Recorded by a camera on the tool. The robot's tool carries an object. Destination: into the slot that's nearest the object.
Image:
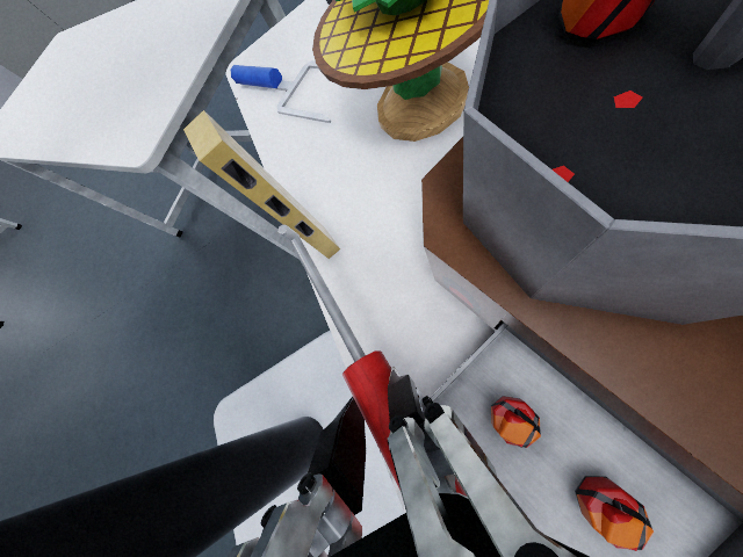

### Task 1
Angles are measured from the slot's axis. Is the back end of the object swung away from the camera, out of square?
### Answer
Yes
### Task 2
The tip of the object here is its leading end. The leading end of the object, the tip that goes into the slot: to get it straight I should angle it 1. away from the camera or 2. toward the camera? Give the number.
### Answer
1
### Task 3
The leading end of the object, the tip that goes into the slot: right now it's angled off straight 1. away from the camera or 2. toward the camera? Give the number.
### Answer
2
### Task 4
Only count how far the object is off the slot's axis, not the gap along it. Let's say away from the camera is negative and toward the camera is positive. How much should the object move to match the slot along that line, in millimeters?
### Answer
+9 mm
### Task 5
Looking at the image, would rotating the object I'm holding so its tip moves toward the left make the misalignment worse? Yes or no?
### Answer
No
